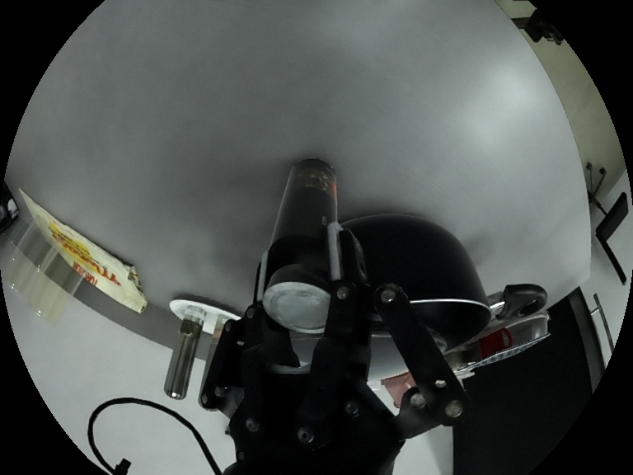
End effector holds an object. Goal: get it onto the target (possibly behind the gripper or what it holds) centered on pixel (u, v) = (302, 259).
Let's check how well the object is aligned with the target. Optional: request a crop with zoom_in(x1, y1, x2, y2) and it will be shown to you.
zoom_in(250, 200, 380, 330)
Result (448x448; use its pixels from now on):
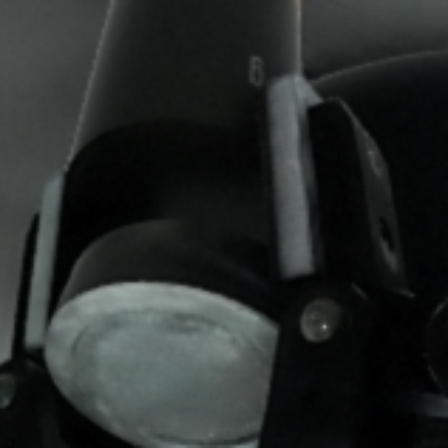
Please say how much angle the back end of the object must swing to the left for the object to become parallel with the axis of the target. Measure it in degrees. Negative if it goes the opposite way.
-7.9
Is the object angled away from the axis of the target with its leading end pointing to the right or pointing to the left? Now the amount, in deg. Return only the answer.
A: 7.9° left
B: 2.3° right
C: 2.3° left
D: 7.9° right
D
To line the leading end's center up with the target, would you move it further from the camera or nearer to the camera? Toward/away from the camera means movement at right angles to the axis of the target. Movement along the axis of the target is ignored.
nearer
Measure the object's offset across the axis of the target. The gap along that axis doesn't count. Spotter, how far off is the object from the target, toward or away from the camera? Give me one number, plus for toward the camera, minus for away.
-3 mm
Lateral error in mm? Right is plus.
4 mm
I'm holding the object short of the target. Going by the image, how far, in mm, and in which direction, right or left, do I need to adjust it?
4 mm, left
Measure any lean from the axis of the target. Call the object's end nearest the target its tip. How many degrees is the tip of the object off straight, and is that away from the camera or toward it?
11.2°, away from the camera
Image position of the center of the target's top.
(181, 204)
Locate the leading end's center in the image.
(195, 320)
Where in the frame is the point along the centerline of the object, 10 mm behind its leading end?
(181, 370)
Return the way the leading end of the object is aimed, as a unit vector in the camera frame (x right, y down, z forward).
[0.17, -0.56, 0.81]
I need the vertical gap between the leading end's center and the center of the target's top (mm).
20
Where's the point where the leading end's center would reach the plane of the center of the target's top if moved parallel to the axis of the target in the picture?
(205, 216)
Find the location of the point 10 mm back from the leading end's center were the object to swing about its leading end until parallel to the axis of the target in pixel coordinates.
(190, 378)
